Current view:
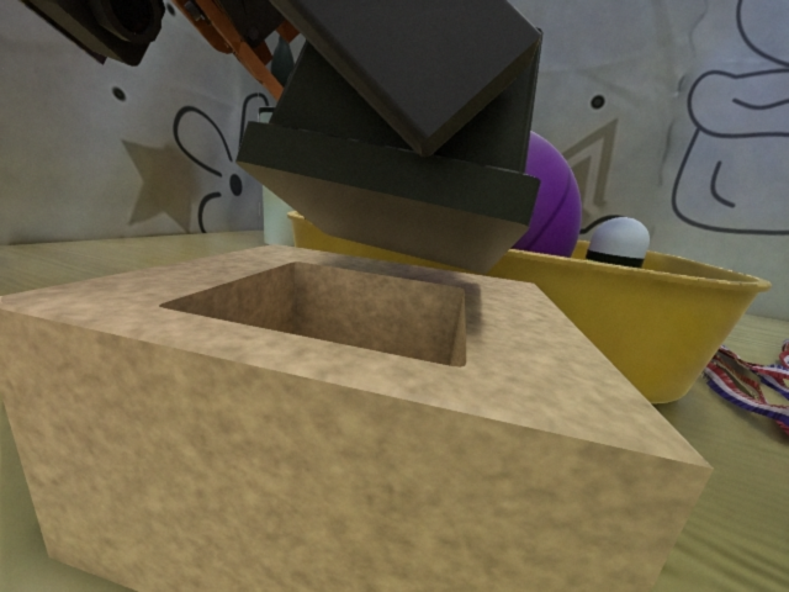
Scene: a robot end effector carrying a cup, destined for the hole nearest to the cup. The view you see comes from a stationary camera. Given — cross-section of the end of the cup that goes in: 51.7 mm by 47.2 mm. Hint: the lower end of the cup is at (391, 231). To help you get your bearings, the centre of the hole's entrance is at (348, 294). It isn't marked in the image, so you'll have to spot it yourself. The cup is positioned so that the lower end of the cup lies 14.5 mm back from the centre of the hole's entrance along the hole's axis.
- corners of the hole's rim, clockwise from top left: (153, 306), (295, 261), (464, 288), (466, 369)
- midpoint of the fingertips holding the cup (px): (466, 188)
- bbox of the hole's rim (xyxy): [153, 261, 466, 369]
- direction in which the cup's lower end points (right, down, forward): [-0.27, 0.96, -0.05]
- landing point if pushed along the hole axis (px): (384, 290)
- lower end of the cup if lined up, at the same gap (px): (353, 230)
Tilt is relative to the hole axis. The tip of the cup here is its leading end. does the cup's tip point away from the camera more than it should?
no
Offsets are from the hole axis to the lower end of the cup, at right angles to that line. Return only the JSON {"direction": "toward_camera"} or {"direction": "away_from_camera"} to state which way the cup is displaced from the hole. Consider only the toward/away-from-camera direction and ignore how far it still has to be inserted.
{"direction": "away_from_camera"}
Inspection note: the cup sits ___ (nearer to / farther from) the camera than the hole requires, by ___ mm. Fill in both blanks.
Farther from, 6.3 mm
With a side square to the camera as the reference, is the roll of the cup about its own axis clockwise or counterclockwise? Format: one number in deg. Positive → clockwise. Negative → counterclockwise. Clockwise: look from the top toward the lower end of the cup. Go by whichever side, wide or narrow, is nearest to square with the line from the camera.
+13
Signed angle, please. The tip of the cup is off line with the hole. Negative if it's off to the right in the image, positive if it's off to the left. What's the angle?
11°
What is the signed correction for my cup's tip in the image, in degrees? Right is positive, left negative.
11°
